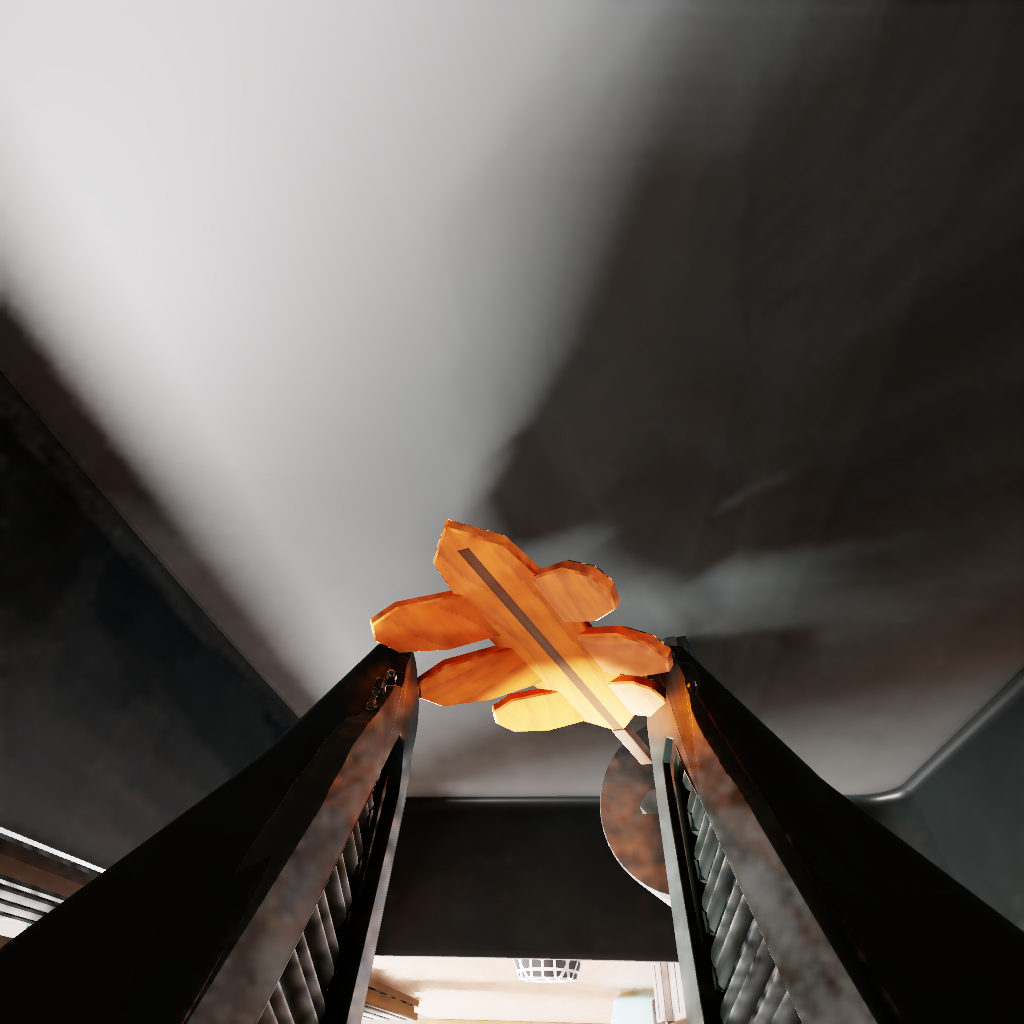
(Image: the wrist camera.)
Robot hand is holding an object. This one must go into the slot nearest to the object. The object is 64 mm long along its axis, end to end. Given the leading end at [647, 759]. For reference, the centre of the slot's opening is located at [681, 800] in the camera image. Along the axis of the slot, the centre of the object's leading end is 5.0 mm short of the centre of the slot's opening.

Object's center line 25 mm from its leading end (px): [588, 689]
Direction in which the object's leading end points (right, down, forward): [0.48, 0.64, 0.60]
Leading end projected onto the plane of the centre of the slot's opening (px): [655, 768]
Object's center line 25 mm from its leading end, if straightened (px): [599, 699]
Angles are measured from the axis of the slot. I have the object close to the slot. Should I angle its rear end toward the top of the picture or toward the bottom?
Bottom
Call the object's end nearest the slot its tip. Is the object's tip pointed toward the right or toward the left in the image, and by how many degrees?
Toward the right, 4°
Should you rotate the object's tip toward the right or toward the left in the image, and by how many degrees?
Toward the left, 4°
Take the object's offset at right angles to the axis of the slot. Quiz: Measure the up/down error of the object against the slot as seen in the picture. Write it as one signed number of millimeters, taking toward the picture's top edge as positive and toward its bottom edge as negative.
+5.9 mm
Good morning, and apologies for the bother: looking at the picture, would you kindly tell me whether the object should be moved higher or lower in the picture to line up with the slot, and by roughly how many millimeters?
Lower, by 5.9 mm
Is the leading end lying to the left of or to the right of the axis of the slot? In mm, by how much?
Left, 3.8 mm
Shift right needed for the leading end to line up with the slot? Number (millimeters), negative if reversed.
3.8
